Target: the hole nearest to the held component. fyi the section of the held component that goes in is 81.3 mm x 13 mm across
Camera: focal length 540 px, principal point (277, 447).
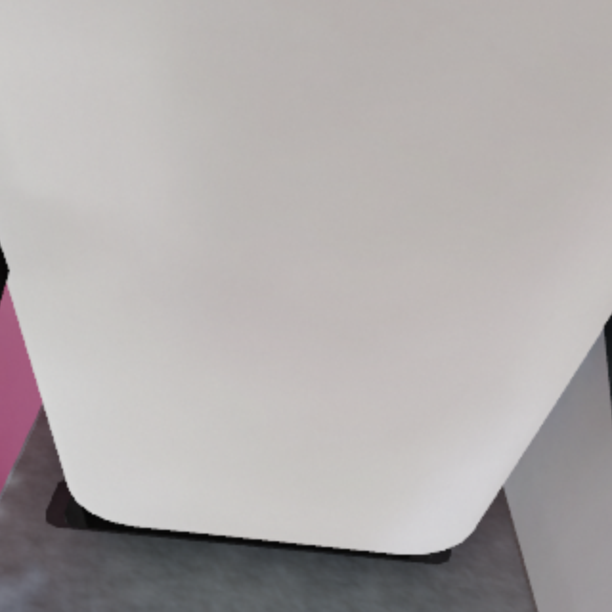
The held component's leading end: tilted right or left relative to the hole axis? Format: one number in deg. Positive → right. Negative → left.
1
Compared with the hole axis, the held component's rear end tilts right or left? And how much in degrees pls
Left, 1°
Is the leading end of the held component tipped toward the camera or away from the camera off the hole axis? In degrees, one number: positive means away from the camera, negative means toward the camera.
1
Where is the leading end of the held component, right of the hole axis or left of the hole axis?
Right
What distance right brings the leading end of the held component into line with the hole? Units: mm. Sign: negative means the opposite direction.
-3.9
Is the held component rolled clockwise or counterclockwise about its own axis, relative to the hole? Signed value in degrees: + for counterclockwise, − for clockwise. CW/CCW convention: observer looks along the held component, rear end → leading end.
-1
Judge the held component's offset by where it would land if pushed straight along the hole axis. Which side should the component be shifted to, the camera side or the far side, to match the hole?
The far side, 1.9 mm.
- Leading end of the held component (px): (270, 522)
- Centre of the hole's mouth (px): (254, 517)
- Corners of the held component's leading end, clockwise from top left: (122, 486), (419, 518), (424, 560), (110, 527)
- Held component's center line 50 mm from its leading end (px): (298, 344)
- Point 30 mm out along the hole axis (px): (265, 427)
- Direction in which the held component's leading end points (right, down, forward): [-0.09, 0.64, 0.77]
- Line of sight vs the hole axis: 33°
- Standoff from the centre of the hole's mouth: 1.7 mm
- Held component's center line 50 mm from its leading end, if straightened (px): (302, 342)
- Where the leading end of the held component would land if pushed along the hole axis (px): (270, 526)
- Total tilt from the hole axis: 1°
